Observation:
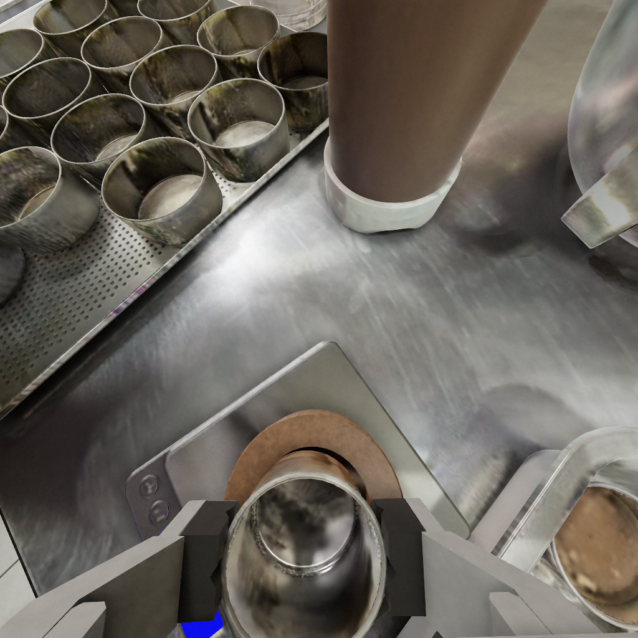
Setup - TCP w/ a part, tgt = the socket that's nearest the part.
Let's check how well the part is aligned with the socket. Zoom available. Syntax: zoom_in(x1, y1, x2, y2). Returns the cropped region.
zoom_in(160, 348, 450, 638)
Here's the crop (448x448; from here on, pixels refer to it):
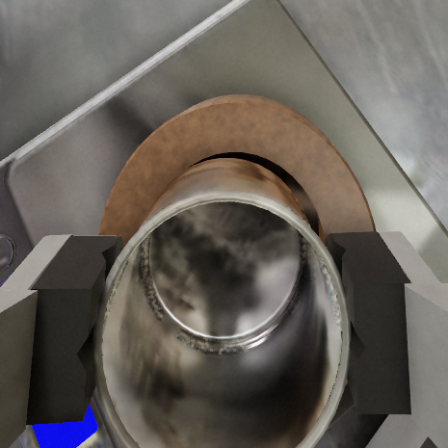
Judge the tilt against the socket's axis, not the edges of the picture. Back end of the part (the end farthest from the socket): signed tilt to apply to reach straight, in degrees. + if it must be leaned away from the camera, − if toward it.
-4.8°
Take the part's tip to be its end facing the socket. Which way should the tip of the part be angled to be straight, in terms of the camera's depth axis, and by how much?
Away from the camera, 4.8°
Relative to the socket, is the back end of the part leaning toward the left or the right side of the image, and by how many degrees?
Toward the right side, 6.7 degrees
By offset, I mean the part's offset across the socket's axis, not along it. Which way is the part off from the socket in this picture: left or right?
left
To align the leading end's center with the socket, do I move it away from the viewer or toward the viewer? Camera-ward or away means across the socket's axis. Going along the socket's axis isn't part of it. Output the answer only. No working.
away
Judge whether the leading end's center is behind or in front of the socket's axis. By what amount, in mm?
in front, 2.0 mm
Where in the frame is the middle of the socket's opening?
(235, 253)
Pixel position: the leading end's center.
(225, 247)
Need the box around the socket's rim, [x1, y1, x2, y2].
[146, 152, 327, 369]
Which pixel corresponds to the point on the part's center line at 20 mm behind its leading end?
(223, 317)
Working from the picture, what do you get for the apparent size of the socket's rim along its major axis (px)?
218 px
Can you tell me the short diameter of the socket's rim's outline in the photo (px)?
181 px
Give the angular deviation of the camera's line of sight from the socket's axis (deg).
23.3°
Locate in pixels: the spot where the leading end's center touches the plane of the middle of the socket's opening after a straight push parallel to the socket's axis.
(227, 240)
